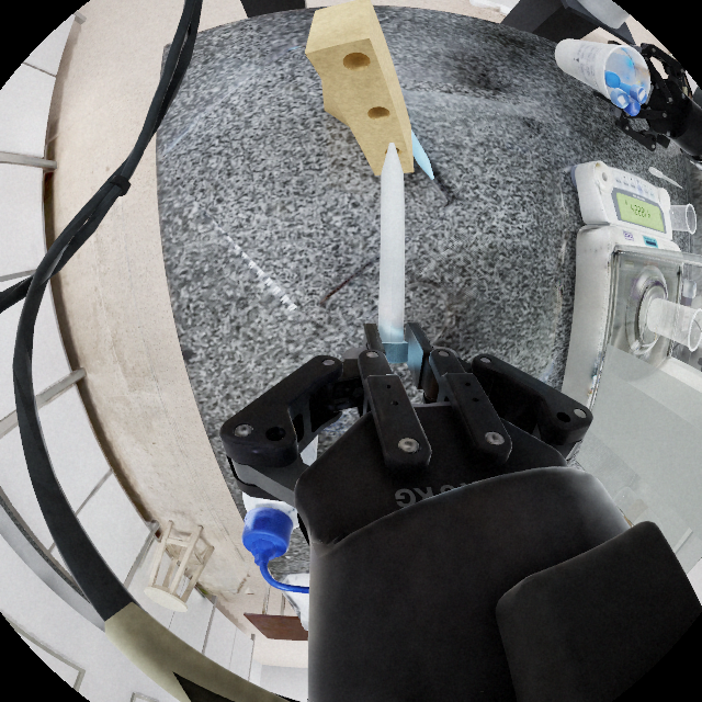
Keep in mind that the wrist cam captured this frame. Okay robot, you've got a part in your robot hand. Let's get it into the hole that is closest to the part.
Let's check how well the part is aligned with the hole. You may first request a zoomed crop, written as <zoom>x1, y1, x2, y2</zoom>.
<zoom>290, 50, 460, 220</zoom>
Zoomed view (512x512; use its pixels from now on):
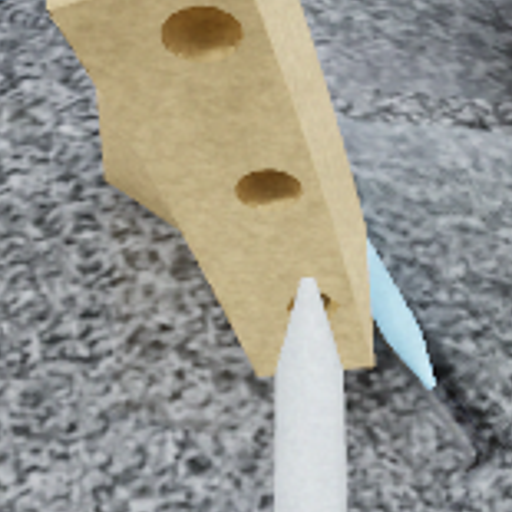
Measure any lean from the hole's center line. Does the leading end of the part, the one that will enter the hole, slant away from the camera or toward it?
toward
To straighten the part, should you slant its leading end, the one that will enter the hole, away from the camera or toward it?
away
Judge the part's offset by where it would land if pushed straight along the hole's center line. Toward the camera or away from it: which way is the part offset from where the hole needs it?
Toward
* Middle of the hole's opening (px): (268, 190)
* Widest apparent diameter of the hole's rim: 68 px
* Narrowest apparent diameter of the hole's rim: 42 px
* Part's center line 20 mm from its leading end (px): (309, 362)
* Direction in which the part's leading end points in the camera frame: [0.02, -0.99, -0.14]
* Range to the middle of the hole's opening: 22.1 cm
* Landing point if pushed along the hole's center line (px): (304, 184)
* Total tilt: 6.3 degrees
